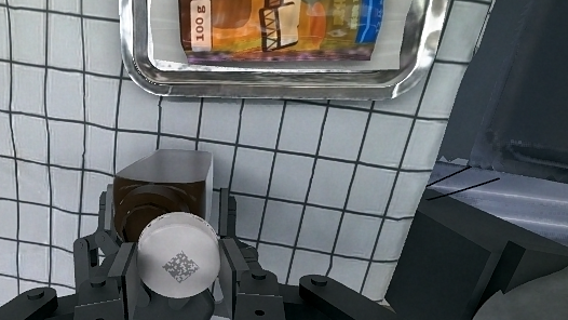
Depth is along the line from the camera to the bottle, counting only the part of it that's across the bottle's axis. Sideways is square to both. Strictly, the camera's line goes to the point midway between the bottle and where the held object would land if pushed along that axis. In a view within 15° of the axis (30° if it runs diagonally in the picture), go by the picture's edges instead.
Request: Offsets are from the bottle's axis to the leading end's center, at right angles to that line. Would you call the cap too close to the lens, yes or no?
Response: Yes
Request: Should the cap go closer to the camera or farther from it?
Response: Farther
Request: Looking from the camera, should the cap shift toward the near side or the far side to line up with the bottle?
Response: Far side
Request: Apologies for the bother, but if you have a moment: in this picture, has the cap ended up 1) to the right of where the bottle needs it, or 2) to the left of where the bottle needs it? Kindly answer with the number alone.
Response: 1
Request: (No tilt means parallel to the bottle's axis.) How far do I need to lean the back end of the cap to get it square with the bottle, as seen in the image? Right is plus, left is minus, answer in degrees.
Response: -9°
